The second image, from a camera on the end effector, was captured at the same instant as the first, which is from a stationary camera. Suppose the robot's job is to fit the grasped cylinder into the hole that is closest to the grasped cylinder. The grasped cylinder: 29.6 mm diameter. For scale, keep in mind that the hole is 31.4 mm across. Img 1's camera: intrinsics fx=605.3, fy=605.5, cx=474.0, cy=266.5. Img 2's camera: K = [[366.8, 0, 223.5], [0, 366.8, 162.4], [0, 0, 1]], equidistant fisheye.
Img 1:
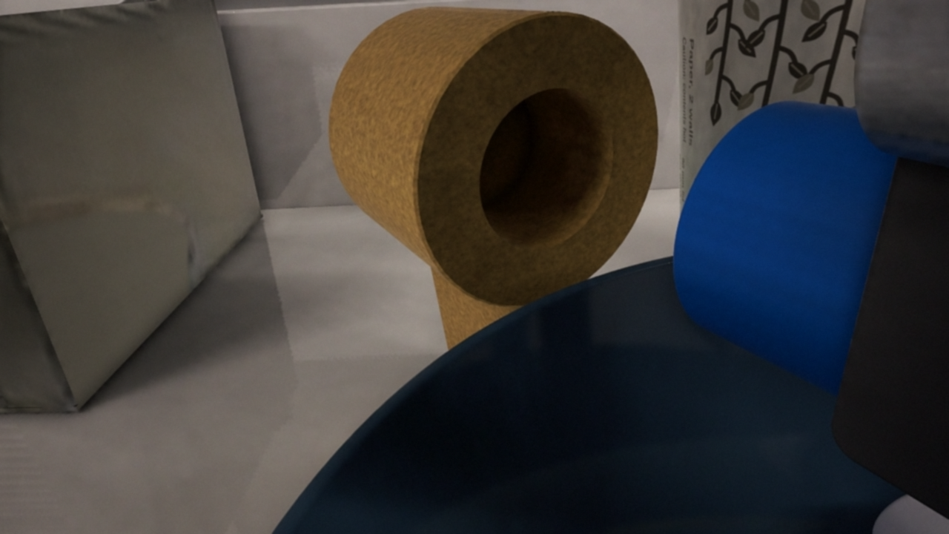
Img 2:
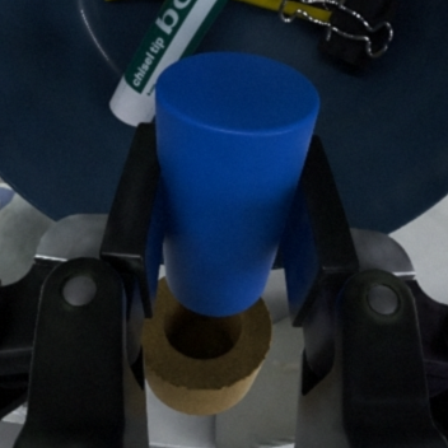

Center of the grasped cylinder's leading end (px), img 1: (756, 221)
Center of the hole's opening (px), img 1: (550, 172)
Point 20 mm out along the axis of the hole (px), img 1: (621, 201)
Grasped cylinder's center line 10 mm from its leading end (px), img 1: (833, 246)
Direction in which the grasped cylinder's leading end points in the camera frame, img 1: [-0.50, -0.33, 0.80]
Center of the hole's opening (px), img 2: (202, 323)
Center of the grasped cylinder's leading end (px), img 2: (216, 271)
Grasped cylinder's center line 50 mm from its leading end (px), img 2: (232, 131)
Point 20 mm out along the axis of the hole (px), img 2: (204, 300)
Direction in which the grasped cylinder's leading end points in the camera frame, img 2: [-0.08, 0.76, 0.65]
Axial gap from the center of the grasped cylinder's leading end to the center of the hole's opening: 46.8 mm
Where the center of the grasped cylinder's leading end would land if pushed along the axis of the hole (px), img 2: (208, 336)
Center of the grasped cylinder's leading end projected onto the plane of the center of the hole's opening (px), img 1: (539, 146)

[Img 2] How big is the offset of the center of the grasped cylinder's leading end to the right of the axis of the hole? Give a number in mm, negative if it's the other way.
2.9

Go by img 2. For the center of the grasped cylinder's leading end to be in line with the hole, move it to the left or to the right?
Left

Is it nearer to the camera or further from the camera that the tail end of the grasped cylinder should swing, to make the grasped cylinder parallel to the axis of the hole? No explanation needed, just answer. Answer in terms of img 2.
Further

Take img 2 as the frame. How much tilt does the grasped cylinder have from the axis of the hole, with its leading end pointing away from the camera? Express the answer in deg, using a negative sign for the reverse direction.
2

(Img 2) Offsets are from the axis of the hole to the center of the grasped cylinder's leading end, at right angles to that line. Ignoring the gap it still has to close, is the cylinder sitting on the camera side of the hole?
Yes

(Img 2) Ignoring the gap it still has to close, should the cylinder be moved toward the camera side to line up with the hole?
No
